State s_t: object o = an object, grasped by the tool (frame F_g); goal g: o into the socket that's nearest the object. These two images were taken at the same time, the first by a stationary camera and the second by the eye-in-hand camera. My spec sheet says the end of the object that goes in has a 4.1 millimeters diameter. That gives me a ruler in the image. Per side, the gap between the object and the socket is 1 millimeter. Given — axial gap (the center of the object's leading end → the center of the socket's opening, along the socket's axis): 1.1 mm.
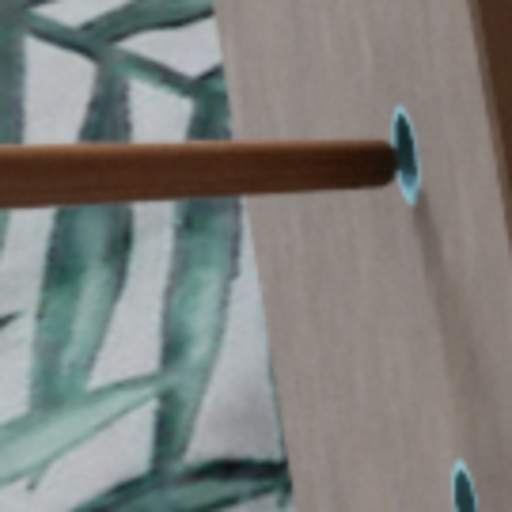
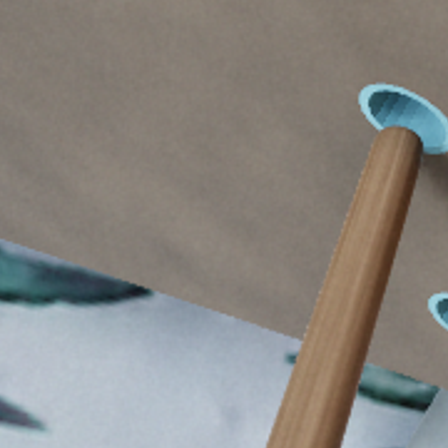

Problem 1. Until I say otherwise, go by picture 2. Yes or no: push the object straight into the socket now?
No. Tilt the object's back end 10° to the left and 9° further from the camera, pivoting on its leading end. Then push it straight in.
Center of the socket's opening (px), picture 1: [405, 154]
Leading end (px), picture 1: [393, 162]
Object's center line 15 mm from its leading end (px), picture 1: [208, 170]
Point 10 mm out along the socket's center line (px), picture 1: [275, 172]
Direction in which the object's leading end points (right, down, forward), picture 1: [0.89, -0.02, 0.46]
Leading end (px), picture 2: [402, 135]
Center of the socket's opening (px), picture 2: [407, 119]
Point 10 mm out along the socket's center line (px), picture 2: [341, 230]
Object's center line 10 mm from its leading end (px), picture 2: [366, 249]
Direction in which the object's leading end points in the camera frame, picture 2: [0.21, -0.75, 0.62]
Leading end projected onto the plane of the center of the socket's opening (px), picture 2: [409, 123]
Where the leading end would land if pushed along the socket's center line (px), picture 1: [407, 160]
